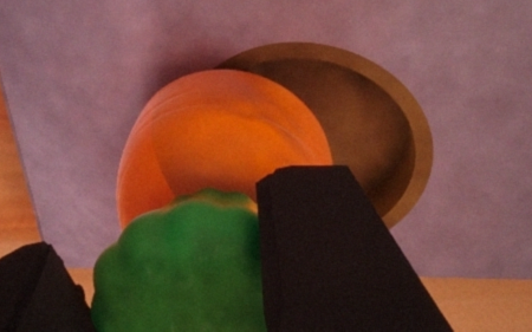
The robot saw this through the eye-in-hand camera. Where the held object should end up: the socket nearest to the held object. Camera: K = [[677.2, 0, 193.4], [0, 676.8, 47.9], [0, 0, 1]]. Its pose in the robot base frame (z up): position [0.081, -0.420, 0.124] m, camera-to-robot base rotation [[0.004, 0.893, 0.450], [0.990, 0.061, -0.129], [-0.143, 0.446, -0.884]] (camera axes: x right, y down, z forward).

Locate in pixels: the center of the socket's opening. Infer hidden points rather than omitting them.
(298, 156)
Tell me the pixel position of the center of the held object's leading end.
(227, 163)
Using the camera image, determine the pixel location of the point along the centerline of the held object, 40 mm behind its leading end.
(204, 309)
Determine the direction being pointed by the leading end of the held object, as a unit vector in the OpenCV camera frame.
[0.12, -0.31, 0.94]
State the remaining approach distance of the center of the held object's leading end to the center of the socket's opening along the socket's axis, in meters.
0.0057 m
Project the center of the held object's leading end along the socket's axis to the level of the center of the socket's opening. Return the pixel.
(230, 145)
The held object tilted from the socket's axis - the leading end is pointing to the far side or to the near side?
far side
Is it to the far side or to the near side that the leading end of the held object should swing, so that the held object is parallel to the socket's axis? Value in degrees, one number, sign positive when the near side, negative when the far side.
9
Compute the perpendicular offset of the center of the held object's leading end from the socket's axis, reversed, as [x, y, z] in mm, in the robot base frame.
[1.2, 13.1, 0.0]
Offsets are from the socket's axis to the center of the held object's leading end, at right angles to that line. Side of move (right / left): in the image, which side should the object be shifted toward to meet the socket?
Right
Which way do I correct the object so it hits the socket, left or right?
right
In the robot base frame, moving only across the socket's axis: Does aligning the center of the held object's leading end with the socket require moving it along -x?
no
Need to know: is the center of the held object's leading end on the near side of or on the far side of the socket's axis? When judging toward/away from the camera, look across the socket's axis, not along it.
near side
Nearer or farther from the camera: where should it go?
farther
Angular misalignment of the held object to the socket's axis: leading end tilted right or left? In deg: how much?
left, 1°
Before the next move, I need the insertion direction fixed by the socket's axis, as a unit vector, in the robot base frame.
[0.00, 0.00, -1.00]
